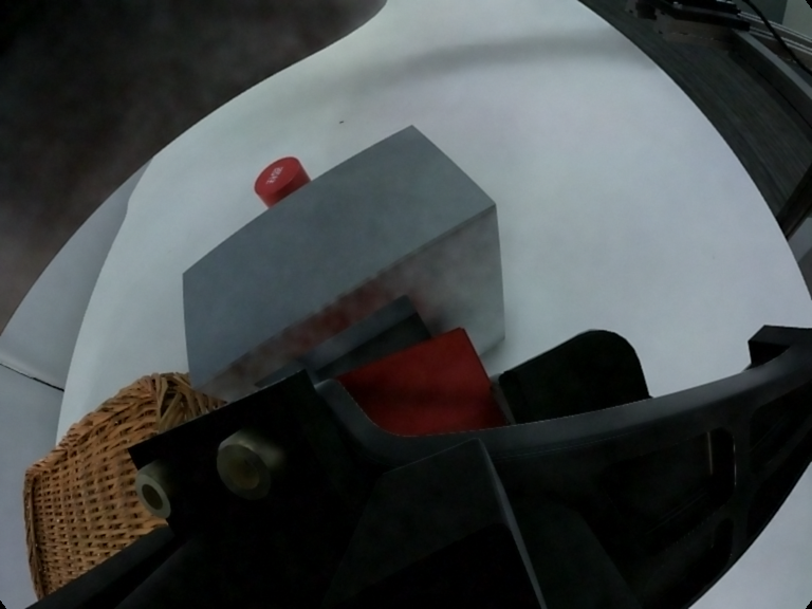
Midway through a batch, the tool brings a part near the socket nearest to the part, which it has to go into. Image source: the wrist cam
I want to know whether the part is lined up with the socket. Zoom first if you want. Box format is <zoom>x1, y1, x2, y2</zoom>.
<zoom>150, 170, 570, 590</zoom>
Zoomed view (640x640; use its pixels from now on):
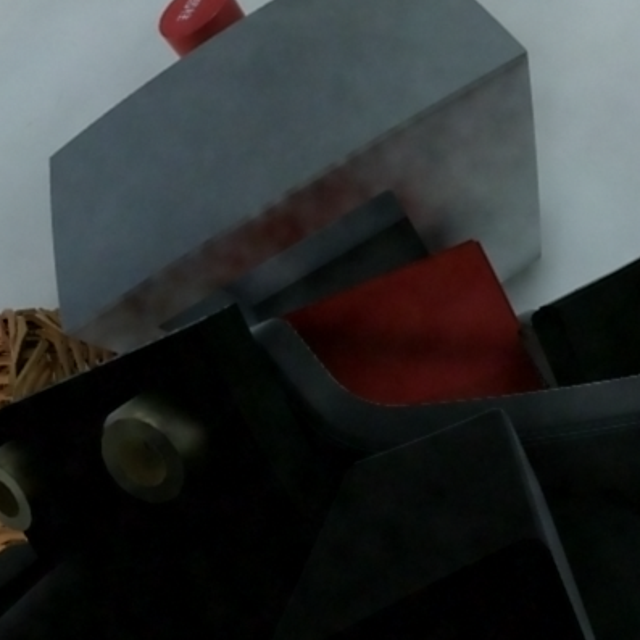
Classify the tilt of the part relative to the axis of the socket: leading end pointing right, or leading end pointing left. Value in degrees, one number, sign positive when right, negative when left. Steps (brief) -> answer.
Leading end at (380, 318)
20 mm back along its center line: (410, 396)
If it were straight, that would be at (418, 392)
The difference has a component of 8.2 px left
At about 4.49 px/mm, that's 8.2 / 4.49 = 1.8 mm
Its rear end leans asin(1.8 / 20) = 5° that way, so its leading end points right
So: +5
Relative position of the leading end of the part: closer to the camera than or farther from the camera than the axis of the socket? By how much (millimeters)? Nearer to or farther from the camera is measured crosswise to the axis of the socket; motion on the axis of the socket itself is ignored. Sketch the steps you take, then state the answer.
Leading end at (380, 318), socket at (320, 302)
Gap along the axis ≈ 4.0 mm
Pushed straight in, it lands at (373, 304)
Its miss has a component of 24.2 px farther from the camera
Scale that way ≈ 1.74 px/mm
Offset = 24.2 / 1.74 = 13.9 mm
So: farther, 13.9 mm
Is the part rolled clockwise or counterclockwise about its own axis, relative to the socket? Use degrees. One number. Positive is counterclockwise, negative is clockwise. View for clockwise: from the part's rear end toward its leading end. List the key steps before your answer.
Across its leading end, its midline runs from (284, 355) to (477, 277)
Matched to the socket, that would run from (289, 357) to (476, 273)
So it's rolled about 7° clockwise
So: -7
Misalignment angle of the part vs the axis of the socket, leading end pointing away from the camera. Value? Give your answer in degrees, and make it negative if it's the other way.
-2
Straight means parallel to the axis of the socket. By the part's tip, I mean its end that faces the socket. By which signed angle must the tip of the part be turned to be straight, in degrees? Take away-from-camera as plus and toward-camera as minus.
+2°
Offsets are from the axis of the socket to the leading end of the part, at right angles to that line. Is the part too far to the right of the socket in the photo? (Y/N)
Y
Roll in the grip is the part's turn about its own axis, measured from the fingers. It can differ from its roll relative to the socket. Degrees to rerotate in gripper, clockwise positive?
-7°
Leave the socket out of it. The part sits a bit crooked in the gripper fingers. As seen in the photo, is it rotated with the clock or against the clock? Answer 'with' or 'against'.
with
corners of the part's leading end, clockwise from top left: (243, 328), (477, 234), (477, 308), (313, 373)
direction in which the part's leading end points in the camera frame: [-0.35, -0.80, 0.49]
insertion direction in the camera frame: [-0.43, -0.75, 0.51]
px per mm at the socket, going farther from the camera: 2.0
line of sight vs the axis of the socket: 65°
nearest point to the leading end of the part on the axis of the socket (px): (327, 317)
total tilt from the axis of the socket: 6°
